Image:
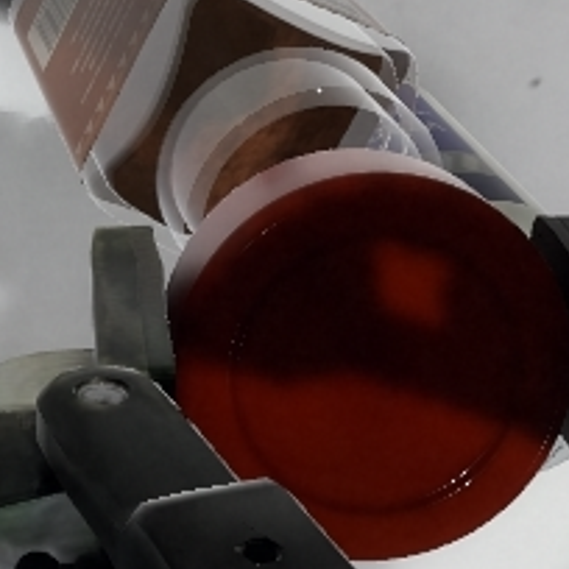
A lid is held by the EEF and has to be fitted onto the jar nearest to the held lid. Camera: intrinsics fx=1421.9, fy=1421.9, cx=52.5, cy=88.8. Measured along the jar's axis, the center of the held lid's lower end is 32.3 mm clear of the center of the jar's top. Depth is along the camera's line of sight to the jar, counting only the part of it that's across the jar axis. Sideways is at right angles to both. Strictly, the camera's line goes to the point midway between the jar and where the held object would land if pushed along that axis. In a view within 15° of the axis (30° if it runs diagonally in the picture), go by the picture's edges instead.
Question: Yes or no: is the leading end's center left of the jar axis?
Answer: Yes
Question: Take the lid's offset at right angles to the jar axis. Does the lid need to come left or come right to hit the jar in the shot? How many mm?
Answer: Right, 5.6 mm
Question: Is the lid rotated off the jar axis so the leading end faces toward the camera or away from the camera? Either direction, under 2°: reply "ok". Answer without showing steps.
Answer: Away
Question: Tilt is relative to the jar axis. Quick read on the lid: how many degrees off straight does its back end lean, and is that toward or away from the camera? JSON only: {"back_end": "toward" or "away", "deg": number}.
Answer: {"back_end": "toward", "deg": 19}
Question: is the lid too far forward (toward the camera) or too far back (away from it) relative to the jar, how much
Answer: too far forward, 6.8 mm
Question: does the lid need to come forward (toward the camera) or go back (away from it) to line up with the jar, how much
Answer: back, 6.8 mm
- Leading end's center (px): (347, 333)
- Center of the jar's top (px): (316, 214)
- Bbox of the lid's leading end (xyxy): [160, 148, 534, 512]
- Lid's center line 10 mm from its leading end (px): (367, 362)
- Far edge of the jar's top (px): (379, 303)
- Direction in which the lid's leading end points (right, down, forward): [-0.01, -0.14, 0.99]
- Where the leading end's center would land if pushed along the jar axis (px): (259, 203)
